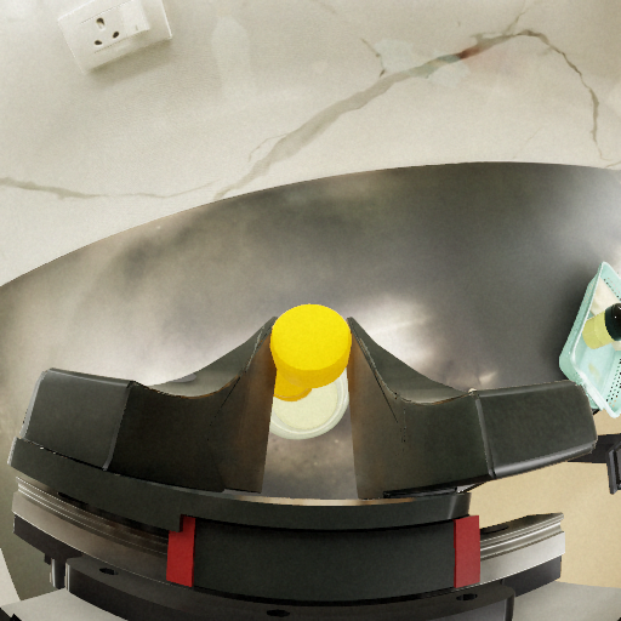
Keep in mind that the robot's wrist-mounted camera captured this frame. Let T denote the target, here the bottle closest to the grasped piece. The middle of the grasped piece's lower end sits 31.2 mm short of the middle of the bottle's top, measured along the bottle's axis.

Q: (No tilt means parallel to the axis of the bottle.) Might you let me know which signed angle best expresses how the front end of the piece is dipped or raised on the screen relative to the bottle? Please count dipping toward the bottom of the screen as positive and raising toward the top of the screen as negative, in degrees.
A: +14.5°
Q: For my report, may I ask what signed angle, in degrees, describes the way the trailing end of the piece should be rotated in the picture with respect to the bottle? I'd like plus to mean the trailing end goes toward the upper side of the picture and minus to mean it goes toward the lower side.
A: -14.5°
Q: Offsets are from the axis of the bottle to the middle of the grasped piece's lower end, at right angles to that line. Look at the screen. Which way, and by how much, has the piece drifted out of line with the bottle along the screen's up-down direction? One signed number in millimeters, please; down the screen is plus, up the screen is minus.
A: -3.2 mm
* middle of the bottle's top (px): (288, 371)
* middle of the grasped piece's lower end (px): (311, 353)
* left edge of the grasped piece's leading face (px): (273, 353)
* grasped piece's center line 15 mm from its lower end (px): (310, 336)
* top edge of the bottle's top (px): (288, 346)
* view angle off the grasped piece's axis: 26.6°
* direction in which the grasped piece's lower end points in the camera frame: [0.02, 0.57, 0.82]
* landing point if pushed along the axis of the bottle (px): (312, 365)
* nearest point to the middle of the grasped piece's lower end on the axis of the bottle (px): (281, 360)
